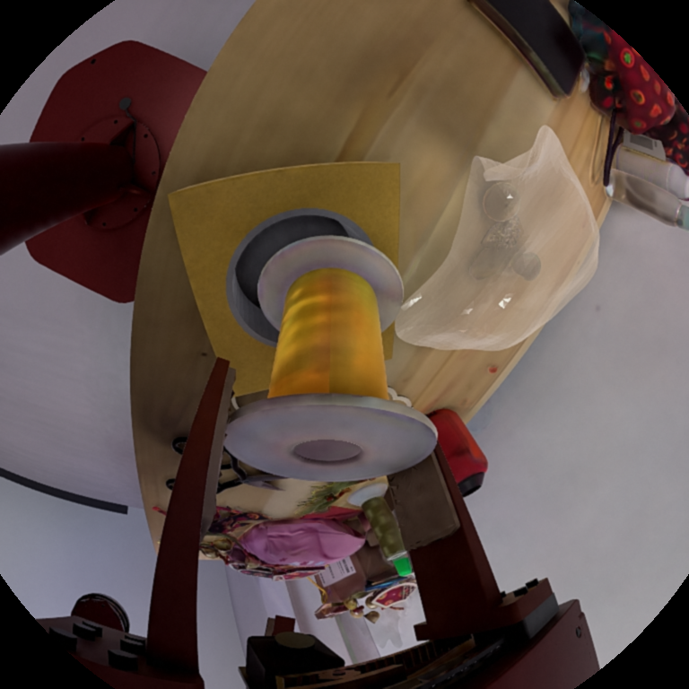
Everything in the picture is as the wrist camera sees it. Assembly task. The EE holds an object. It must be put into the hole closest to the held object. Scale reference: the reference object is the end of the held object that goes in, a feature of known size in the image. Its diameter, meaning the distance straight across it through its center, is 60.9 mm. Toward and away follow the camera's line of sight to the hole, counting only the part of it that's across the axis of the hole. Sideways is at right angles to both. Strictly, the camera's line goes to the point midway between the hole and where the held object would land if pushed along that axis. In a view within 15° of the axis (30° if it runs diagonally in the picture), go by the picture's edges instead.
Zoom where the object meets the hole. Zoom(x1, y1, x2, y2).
zoom(110, 160, 530, 580)
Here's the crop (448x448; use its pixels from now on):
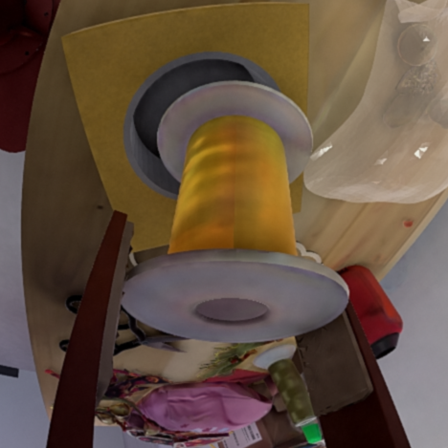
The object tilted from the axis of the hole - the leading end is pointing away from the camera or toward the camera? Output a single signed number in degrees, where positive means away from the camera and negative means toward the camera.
-6
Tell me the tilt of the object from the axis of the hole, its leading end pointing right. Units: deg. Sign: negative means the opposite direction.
21
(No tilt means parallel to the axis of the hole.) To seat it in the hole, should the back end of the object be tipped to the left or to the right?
right
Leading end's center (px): (234, 147)
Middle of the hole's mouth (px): (208, 134)
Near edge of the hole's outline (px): (171, 68)
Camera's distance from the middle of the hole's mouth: 13.2 cm
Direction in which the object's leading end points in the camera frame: [-0.01, -0.76, 0.65]
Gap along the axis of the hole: 15 mm
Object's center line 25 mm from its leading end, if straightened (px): (254, 181)
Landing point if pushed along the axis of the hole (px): (225, 131)
